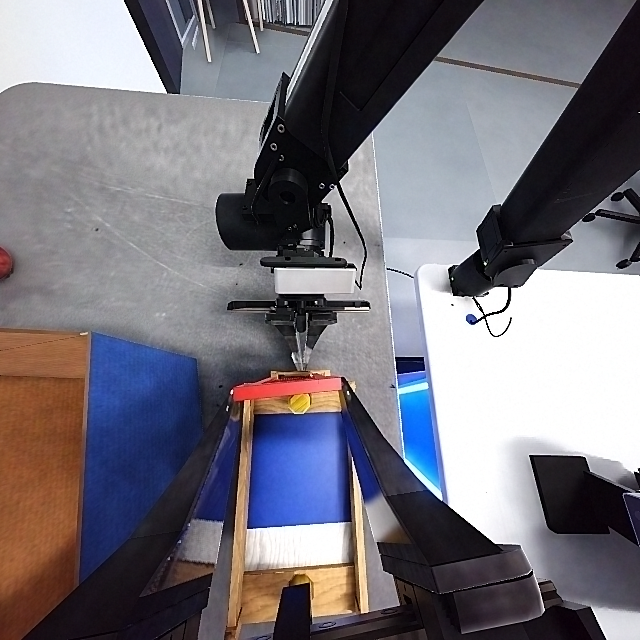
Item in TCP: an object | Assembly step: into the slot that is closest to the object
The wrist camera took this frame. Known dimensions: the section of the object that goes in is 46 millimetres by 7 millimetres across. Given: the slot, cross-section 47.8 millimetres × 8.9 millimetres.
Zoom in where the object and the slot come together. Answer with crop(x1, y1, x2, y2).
crop(260, 320, 360, 420)
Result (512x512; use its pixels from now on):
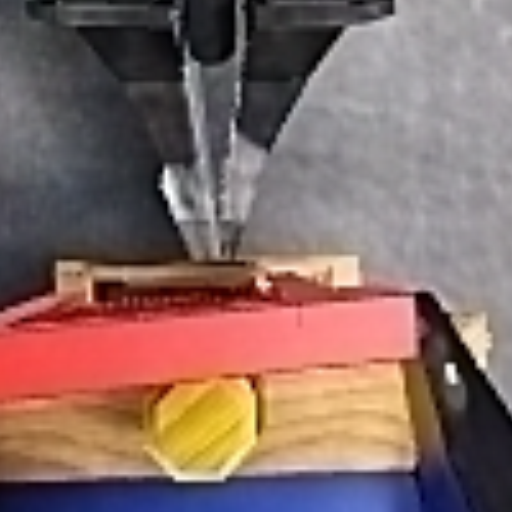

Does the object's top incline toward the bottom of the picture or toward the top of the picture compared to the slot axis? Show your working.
Lower end at (174, 300)
50 mm back along its center line: (164, 318)
If it were straight, that would be at (158, 288)
The difference has a component of 29.9 px toward the bottom of the picture
At about 6.88 px/mm, that's 29.9 / 6.88 = 4.3 mm
Its top leans asin(4.3 / 50) = 5° that way, so its lower end points toward the top of the picture
So: down

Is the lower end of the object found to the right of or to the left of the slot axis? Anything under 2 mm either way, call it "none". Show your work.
Lower end at (174, 300), slot at (208, 294)
Gap along the axis ≈ 8.4 mm
Pushed straight in, it lands at (176, 301)
Its miss has a component of 31.7 px to the left
Scale that way ≈ 4.97 px/mm
Offset = 31.7 / 4.97 = 6.4 mm
So: left

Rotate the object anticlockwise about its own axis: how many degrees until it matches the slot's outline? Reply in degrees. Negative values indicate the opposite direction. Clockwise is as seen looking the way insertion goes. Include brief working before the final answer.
Across its lower end, its midline runs from (59, 311) to (285, 289)
Matched to the slot, that would run from (59, 303) to (286, 297)
So it's rolled about 4° anticlockwise
So: -4

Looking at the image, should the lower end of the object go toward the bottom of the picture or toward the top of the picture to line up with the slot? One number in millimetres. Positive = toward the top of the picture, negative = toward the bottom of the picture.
1.4

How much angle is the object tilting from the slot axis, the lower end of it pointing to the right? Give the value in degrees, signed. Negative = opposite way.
-1
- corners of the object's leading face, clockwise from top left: (59, 298), (284, 277), (286, 302), (60, 324)
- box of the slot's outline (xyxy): [82, 266, 330, 322]
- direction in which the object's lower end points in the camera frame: [-0.09, 0.21, 0.97]
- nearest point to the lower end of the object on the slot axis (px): (207, 292)
